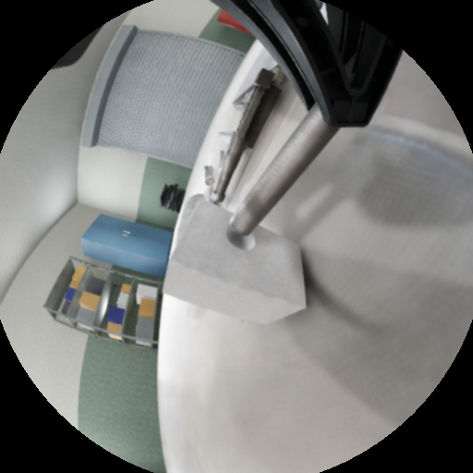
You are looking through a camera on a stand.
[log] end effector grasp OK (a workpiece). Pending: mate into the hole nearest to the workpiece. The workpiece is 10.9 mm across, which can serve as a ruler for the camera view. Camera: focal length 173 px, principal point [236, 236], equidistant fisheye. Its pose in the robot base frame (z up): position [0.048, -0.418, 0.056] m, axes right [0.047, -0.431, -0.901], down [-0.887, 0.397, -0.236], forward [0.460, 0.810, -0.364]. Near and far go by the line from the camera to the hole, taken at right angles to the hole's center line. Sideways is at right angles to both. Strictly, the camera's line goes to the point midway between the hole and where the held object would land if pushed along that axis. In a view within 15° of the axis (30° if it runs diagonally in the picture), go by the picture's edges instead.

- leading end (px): [240, 227]
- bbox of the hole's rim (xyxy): [226, 223, 255, 249]
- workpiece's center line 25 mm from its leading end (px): [273, 184]
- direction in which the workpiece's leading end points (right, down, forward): [-0.47, 0.59, 0.66]
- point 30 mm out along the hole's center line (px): [277, 187]
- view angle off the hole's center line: 48 degrees
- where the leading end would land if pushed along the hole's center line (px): [234, 234]

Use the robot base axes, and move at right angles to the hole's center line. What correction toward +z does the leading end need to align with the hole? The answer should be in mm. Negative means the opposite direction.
-3.2

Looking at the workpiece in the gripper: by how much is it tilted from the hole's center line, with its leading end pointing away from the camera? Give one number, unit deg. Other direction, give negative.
-1

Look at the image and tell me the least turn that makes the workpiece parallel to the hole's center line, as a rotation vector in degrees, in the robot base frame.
[-3, -1, 0]

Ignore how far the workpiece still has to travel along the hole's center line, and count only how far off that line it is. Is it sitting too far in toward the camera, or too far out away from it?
Too far in toward the camera

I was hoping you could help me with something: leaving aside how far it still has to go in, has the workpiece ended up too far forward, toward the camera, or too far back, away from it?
forward

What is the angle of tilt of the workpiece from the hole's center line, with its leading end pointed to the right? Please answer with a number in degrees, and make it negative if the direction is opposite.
-2

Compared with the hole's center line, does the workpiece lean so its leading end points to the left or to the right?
left

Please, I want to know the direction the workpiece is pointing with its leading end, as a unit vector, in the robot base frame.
[-0.24, 0.97, 0.05]
